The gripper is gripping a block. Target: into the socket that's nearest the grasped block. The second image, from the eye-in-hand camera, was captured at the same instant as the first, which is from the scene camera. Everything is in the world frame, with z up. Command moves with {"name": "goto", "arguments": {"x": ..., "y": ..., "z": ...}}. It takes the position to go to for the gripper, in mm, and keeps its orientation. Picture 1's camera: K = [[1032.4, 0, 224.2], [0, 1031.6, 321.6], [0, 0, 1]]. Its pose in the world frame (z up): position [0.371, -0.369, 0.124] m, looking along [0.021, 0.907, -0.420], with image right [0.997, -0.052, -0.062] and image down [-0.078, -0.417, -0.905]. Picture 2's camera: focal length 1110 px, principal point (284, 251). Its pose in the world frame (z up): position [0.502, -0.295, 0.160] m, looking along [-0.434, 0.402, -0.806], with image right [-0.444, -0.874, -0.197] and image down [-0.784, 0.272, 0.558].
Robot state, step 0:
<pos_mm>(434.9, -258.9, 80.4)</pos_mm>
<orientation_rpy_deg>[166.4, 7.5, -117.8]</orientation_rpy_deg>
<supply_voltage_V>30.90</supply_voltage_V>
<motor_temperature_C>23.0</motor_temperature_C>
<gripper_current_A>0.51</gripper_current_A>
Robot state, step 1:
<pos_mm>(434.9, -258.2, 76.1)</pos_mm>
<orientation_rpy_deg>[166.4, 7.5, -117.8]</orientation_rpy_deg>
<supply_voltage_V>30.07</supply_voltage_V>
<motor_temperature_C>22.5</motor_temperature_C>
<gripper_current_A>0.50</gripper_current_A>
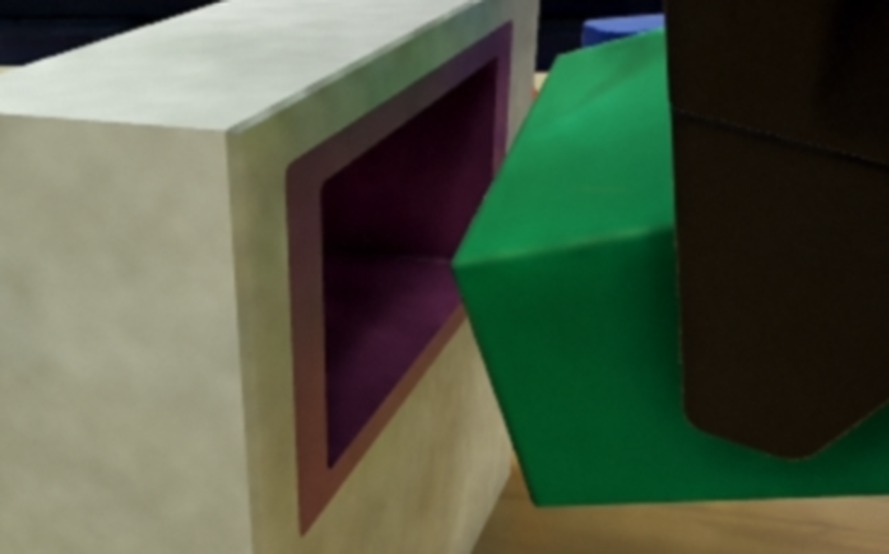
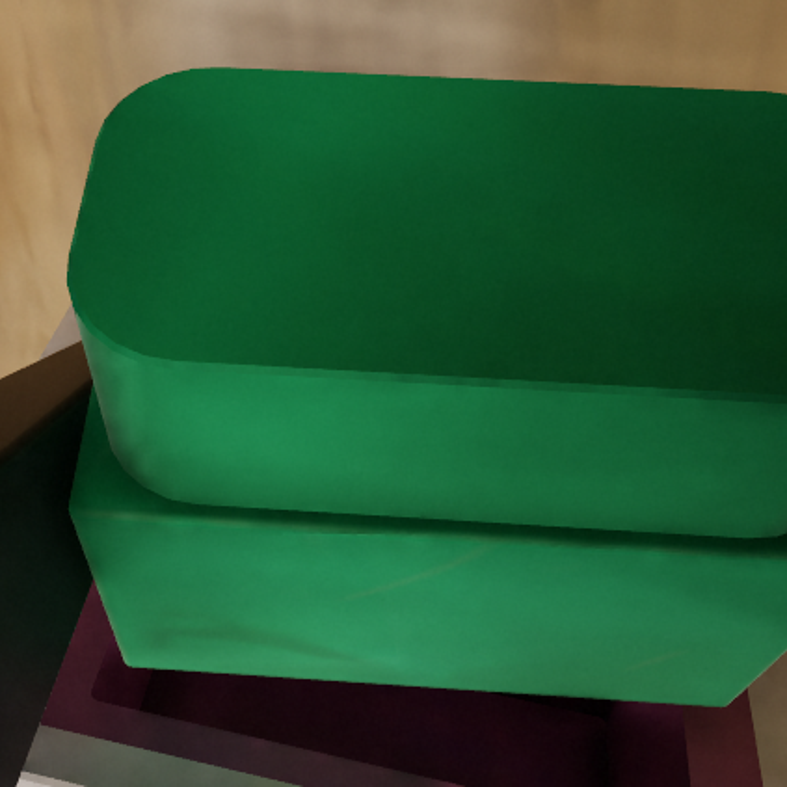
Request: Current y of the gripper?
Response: -258.2 mm
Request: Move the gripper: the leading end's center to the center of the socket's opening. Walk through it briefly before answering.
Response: Now at (434.9, -258.2, 76.1)
Move by (-13.7, 8.6, 0.1)
x: 434.9 - 13.7 = 421.2
y: -258.2 + 8.6 = -249.6
z: 76.1 + 0.1 = 76.2
Answer: {"name": "goto", "arguments": {"x": 421.2, "y": -249.6, "z": 76.2}}
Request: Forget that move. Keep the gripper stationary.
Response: {"name": "goto", "arguments": {"x": 434.9, "y": -258.2, "z": 76.1}}
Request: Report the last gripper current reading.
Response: 0.50 A
